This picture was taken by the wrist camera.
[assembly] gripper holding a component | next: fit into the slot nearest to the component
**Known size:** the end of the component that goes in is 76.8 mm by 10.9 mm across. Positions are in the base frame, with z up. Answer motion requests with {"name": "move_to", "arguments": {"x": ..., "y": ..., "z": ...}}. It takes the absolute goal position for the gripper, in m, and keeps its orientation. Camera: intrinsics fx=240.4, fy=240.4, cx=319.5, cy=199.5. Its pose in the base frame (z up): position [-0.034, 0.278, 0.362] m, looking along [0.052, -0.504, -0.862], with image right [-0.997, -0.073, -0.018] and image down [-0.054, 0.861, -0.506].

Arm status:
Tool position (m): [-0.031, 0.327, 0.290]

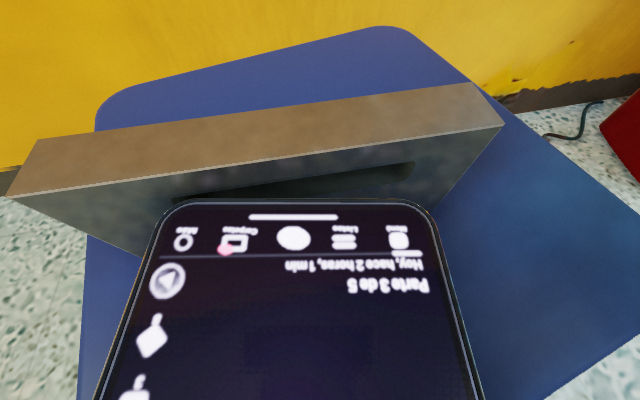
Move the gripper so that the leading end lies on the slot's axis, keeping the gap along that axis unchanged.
{"name": "move_to", "arguments": {"x": -0.031, "y": 0.327, "z": 0.288}}
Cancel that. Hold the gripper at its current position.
{"name": "move_to", "arguments": {"x": -0.031, "y": 0.327, "z": 0.290}}
